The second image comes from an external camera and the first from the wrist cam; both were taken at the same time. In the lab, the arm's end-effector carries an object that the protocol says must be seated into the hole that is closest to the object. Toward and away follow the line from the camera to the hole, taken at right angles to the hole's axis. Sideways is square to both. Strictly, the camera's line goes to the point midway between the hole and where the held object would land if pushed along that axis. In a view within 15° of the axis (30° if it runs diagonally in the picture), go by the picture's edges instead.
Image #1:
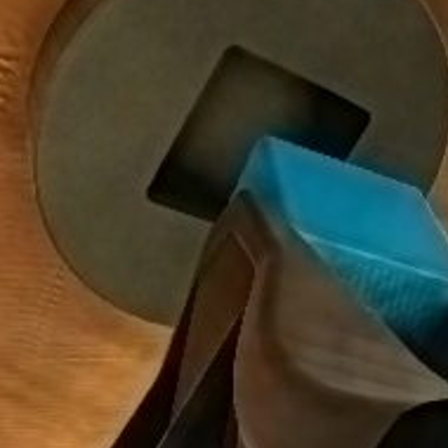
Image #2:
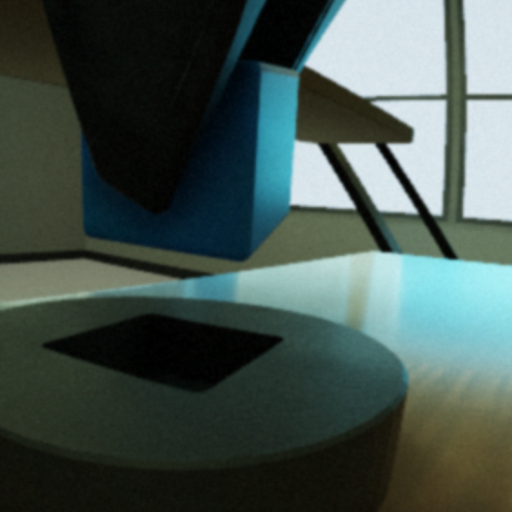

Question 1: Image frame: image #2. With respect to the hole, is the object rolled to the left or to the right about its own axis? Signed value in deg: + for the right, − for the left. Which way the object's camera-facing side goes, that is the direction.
8
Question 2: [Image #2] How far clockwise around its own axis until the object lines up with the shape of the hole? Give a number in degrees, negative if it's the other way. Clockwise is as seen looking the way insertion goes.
8
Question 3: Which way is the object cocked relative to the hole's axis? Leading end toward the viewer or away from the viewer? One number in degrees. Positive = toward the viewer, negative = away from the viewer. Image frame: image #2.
-13
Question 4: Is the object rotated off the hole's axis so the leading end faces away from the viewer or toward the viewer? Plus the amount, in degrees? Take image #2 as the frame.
13° away
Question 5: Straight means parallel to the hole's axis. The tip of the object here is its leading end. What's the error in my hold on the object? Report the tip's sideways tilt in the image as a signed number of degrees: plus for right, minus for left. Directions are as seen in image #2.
2°
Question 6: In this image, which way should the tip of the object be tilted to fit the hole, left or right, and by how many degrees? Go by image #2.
Left, 2 degrees
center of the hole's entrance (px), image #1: (261, 154)
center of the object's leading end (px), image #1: (308, 230)
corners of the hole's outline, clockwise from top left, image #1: (229, 41), (374, 114), (288, 249), (142, 199)
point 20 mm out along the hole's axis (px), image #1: (302, 207)
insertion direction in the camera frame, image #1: [-0.32, -0.56, 0.76]
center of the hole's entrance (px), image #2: (168, 343)
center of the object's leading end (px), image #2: (194, 226)
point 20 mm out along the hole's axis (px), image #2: (172, 234)
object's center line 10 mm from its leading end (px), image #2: (196, 170)
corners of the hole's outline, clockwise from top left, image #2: (36, 345), (150, 312), (287, 337), (200, 394)
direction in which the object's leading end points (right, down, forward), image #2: [-0.05, 0.96, 0.28]
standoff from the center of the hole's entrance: 21.7 mm
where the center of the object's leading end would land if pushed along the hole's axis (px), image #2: (189, 343)
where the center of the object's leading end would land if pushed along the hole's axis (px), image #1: (264, 171)
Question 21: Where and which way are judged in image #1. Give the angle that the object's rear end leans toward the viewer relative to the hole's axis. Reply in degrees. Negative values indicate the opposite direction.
9
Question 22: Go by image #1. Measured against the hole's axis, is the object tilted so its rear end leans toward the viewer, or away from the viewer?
toward
